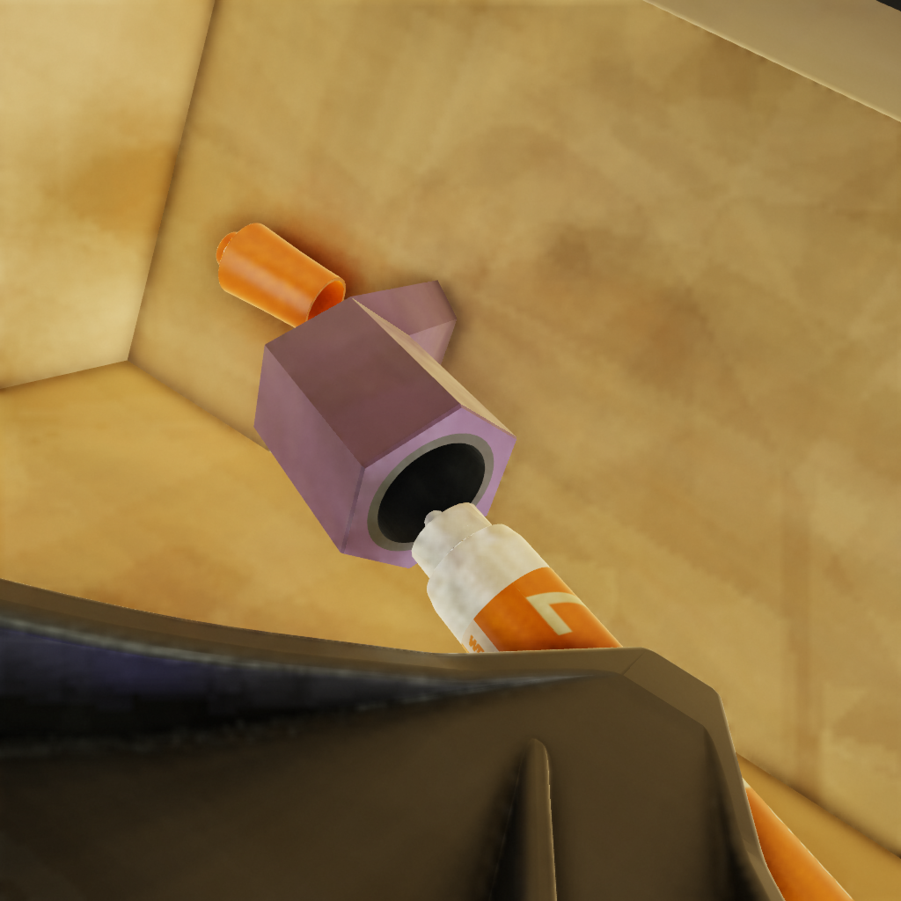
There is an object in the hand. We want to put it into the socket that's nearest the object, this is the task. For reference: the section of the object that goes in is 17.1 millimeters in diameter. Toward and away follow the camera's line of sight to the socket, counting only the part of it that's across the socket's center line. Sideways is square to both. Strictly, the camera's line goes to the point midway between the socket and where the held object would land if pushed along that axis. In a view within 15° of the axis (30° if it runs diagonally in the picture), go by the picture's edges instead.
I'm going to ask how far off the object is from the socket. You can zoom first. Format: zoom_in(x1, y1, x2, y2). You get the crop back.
zoom_in(270, 360, 620, 710)
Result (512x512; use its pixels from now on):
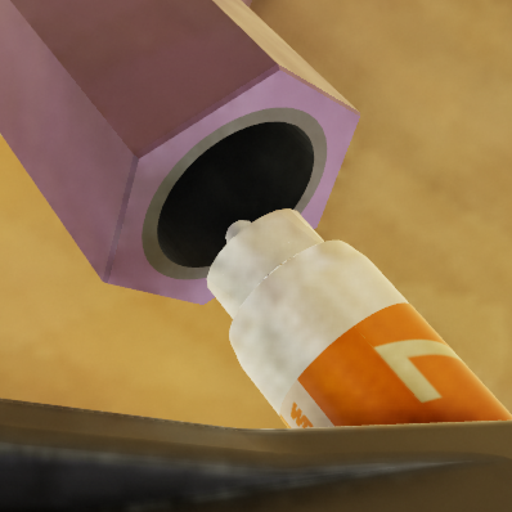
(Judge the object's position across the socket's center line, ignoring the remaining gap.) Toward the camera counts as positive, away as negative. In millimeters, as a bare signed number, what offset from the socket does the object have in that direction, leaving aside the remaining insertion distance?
1.5
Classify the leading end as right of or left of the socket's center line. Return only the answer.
Left
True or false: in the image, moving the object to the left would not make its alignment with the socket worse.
False
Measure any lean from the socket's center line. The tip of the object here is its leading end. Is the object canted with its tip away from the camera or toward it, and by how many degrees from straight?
Tip toward the camera, 7°
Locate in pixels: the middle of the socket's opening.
[238, 197]
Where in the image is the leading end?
[233, 225]
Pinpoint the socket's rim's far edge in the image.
[269, 234]
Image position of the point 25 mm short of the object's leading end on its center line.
[382, 402]
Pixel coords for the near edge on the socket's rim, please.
[202, 153]
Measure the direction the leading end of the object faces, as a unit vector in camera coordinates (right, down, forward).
[-0.59, -0.65, 0.48]
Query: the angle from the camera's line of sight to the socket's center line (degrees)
56 degrees
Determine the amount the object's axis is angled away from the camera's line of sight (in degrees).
64 degrees
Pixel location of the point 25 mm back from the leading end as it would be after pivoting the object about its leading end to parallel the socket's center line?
[375, 394]
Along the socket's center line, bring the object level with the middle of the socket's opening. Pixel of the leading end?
[216, 205]
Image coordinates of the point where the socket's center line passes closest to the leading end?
[255, 216]
